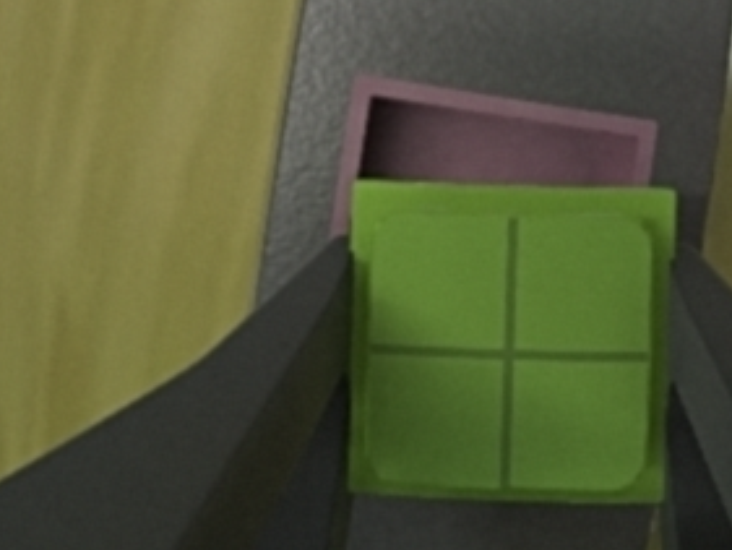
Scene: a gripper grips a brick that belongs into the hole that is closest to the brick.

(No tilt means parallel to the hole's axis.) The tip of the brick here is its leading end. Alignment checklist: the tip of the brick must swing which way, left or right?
left
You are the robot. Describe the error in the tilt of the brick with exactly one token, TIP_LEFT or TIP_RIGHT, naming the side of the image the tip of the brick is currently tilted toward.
TIP_RIGHT
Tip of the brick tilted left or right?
Right
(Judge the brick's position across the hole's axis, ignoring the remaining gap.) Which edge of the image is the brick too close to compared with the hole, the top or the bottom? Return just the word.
bottom
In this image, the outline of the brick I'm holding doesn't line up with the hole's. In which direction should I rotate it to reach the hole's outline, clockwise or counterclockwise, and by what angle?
Clockwise, 7°.
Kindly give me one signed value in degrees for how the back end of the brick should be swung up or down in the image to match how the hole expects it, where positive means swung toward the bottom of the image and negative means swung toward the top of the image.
+5°
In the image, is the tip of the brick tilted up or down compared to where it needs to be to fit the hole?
down
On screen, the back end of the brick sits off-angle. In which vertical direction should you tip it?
Down
